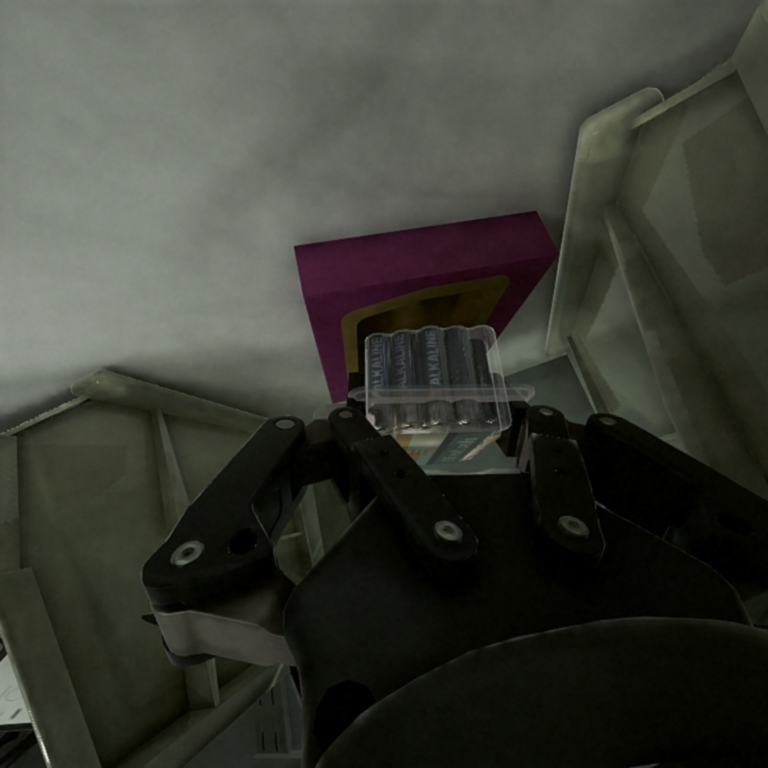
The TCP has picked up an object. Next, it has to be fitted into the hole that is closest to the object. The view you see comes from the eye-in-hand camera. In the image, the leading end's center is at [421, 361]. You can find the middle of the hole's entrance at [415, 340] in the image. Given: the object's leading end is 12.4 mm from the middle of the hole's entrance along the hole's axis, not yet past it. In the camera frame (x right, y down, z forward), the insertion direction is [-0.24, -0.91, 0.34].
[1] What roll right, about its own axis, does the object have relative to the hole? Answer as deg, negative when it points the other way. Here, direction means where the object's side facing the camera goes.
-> -1.1
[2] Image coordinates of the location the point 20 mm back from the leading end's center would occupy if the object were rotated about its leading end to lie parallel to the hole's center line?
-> [433, 398]
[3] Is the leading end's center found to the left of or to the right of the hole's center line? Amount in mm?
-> 0.2 mm left
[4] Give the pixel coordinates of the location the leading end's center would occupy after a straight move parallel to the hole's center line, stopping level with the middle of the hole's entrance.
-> [414, 339]
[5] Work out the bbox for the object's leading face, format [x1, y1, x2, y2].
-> [365, 323, 490, 388]
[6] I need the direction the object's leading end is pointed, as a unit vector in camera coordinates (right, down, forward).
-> [-0.03, -0.91, 0.41]
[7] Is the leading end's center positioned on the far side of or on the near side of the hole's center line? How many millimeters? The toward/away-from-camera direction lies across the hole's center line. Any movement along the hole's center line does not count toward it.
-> 0.9 mm to the near side
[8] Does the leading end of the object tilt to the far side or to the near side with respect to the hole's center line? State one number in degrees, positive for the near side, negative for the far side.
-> -5.9
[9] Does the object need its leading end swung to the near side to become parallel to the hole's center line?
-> Yes
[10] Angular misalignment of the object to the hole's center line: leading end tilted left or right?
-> Right
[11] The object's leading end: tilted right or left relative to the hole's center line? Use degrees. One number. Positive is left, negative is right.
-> -11.0
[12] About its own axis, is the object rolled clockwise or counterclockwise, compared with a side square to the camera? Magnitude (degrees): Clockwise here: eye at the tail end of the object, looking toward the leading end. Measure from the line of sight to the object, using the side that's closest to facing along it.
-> 9.5° clockwise
